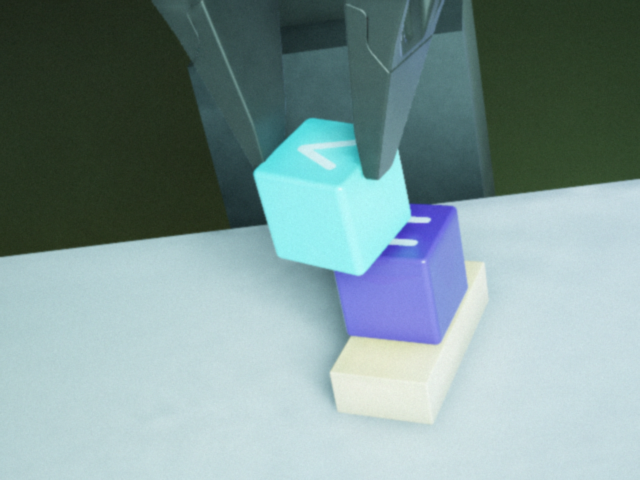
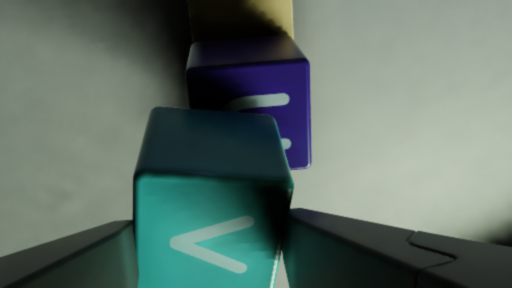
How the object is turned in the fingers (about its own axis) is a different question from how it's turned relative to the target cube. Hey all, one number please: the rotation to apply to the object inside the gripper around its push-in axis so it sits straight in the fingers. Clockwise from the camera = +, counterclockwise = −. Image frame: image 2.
-8°
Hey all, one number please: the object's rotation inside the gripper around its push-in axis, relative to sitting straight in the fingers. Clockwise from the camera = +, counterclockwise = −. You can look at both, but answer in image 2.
8°
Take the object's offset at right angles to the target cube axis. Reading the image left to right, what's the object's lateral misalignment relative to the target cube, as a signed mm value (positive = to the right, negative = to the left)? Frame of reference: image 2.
-11 mm
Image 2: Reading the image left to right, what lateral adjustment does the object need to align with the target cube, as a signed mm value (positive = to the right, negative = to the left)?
+11 mm
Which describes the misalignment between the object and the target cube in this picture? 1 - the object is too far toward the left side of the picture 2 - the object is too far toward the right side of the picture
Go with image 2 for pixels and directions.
1
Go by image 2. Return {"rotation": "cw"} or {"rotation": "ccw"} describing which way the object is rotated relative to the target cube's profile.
{"rotation": "cw"}
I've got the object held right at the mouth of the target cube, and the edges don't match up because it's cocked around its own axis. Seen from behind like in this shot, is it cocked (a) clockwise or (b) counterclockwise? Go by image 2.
a
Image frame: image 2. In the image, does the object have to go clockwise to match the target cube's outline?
No.
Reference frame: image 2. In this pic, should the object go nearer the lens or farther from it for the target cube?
Nearer
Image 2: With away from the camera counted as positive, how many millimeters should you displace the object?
-9 mm
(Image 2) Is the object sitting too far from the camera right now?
Yes
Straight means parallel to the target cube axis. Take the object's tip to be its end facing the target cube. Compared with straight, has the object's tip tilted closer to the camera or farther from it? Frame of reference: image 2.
Closer to the camera.
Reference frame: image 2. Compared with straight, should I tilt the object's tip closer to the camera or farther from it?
Farther from the camera.
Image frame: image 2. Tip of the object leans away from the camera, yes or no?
No
